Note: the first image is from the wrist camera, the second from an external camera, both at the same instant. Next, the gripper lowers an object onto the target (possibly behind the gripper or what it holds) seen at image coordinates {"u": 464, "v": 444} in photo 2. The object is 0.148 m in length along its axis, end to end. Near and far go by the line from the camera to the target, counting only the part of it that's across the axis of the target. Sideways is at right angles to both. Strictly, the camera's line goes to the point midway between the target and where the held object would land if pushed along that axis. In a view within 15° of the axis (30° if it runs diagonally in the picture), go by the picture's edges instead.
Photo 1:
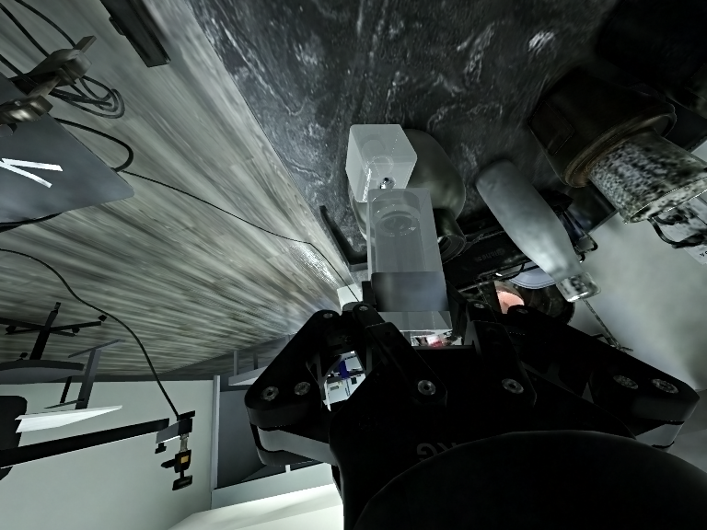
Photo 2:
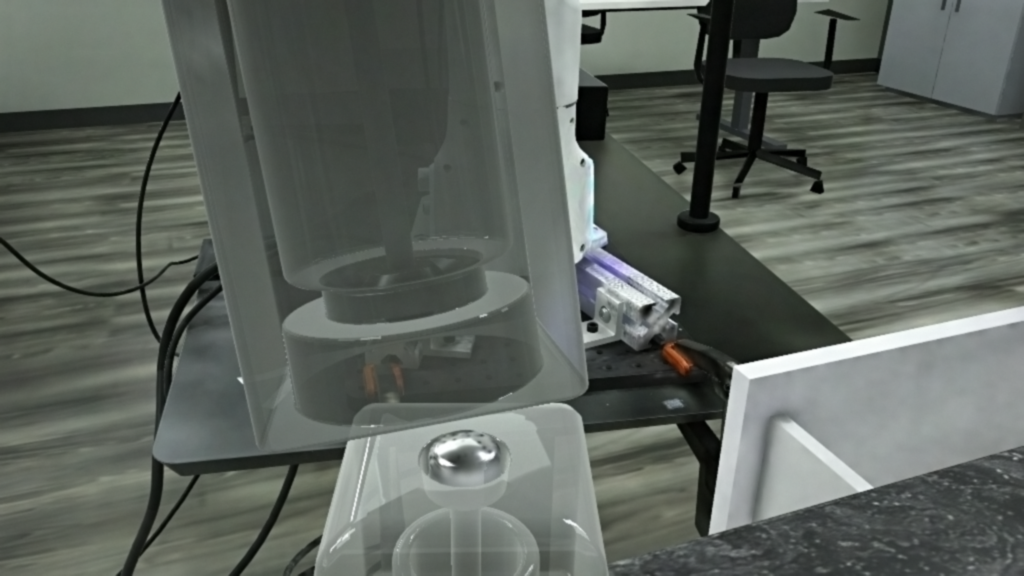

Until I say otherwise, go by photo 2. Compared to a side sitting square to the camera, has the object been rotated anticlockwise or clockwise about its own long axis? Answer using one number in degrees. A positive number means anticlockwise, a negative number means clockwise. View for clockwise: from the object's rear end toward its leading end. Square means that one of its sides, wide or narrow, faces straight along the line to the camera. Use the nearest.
0
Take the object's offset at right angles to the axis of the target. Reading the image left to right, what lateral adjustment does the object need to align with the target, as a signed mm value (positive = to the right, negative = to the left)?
+7 mm
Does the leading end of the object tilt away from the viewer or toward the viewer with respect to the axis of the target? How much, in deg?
Toward, 12 deg
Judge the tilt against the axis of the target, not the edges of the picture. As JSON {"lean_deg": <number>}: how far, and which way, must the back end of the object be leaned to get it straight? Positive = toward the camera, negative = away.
{"lean_deg": 12}
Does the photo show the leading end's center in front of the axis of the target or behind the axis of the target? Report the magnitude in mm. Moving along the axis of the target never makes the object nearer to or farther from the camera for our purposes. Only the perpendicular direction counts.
In front, 2 mm
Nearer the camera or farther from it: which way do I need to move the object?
Farther from it.
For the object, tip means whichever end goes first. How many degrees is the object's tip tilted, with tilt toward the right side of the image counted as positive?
7°
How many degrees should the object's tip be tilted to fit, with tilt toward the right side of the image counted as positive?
-7°
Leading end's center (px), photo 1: (394, 206)
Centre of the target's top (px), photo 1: (387, 187)
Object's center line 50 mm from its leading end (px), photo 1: (399, 260)
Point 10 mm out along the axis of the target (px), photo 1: (391, 195)
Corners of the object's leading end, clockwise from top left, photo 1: (367, 188), (430, 187), (415, 221), (365, 222)
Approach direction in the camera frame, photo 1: [-0.23, -0.85, 0.46]
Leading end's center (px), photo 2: (419, 375)
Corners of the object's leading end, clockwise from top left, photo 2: (288, 358), (532, 316), (594, 397), (255, 460)
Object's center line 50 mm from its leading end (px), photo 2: (368, 62)
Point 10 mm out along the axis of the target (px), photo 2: (464, 395)
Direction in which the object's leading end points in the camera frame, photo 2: [0.13, 0.96, 0.23]
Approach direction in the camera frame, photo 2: [-0.01, 0.91, 0.42]
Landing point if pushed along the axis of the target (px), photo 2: (422, 454)
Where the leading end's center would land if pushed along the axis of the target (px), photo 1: (388, 193)
